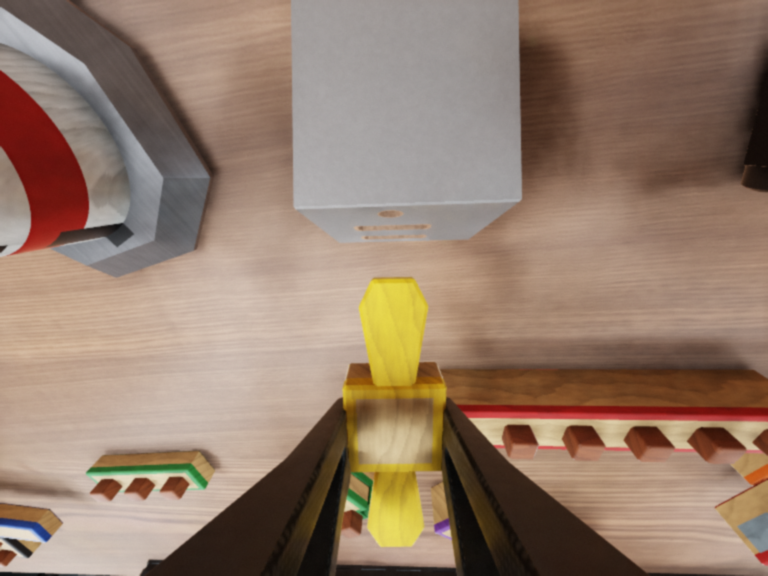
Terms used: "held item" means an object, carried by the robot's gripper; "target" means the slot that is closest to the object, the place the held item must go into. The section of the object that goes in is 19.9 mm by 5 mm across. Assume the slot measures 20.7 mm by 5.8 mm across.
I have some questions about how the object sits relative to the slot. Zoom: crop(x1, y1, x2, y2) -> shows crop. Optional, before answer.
crop(180, 100, 610, 530)
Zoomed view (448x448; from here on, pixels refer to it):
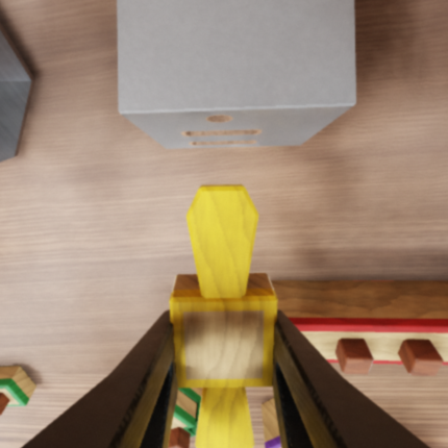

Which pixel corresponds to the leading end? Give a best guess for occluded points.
(221, 185)

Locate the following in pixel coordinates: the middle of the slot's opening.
(221, 133)

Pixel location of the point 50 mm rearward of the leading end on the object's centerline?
(223, 344)

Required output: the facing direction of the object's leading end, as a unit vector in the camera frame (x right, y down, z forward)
[-0.02, -0.98, -0.21]

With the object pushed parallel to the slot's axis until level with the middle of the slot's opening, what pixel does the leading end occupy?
(221, 129)

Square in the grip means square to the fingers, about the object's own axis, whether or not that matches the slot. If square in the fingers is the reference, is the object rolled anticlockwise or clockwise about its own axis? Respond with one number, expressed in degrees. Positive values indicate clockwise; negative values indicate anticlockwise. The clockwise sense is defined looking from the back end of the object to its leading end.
2

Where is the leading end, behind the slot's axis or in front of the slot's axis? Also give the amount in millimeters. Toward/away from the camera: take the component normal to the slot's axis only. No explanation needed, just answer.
In front, 4.6 mm

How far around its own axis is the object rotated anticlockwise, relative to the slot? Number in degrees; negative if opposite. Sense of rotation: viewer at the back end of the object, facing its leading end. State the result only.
-3

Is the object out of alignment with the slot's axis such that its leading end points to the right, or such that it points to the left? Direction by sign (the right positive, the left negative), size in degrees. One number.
0

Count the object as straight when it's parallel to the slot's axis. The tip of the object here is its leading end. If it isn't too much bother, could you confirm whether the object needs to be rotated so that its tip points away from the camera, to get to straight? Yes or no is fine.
Yes

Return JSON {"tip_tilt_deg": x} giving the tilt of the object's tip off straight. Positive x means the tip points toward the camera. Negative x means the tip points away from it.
{"tip_tilt_deg": 13}
